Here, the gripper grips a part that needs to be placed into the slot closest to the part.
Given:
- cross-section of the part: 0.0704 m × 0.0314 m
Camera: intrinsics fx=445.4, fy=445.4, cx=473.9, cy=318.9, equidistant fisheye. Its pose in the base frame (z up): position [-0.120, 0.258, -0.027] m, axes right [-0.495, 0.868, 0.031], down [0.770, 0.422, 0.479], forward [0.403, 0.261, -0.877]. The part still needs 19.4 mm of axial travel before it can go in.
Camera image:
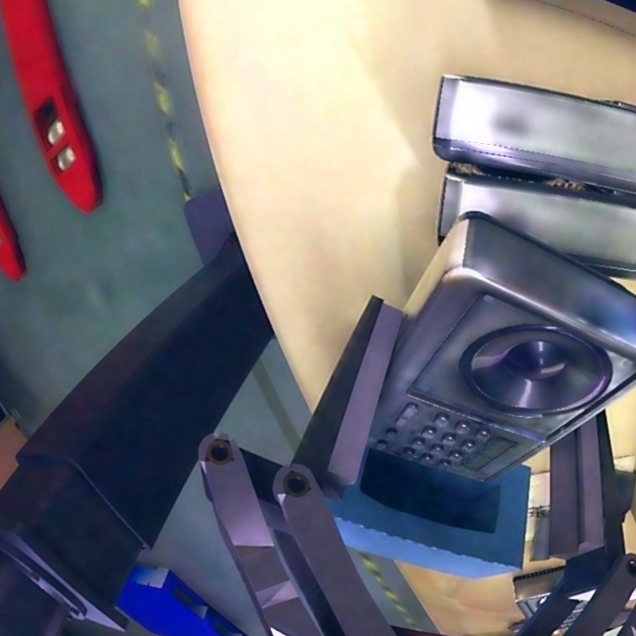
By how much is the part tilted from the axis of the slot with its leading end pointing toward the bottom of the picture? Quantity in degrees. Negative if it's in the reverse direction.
1
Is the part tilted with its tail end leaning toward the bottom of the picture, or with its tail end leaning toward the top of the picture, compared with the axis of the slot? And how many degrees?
1° up
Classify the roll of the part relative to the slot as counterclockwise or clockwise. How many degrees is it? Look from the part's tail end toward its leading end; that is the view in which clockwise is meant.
2° counterclockwise
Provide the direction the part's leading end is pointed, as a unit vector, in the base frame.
[0.94, 0.03, -0.34]
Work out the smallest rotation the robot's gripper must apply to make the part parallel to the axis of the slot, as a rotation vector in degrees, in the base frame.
[-1, 1, -1]
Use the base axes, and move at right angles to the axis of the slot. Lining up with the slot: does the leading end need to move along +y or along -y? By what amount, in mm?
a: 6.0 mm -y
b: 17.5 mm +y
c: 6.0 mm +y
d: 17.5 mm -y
b
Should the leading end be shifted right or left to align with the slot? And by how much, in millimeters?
15.2 mm right
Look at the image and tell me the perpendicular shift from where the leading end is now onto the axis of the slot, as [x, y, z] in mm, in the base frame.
[4.6, 17.5, 12.6]
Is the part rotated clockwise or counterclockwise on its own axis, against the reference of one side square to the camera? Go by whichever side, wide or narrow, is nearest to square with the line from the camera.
counterclockwise
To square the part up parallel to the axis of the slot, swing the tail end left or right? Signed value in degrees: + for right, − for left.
1
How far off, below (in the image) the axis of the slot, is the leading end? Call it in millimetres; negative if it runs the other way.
-16.0
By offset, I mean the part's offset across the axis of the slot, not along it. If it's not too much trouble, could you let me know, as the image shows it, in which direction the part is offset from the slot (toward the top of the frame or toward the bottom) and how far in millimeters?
Toward the top of the frame, 16.0 mm
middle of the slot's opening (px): [435, 488]
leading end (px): [423, 438]
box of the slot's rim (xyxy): [356, 432, 502, 538]
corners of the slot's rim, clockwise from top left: [373, 432], [502, 479], [495, 538], [356, 496]
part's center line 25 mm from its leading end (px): [445, 415]
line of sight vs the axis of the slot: 29°
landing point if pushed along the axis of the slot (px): [408, 452]
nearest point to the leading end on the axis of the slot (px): [452, 477]
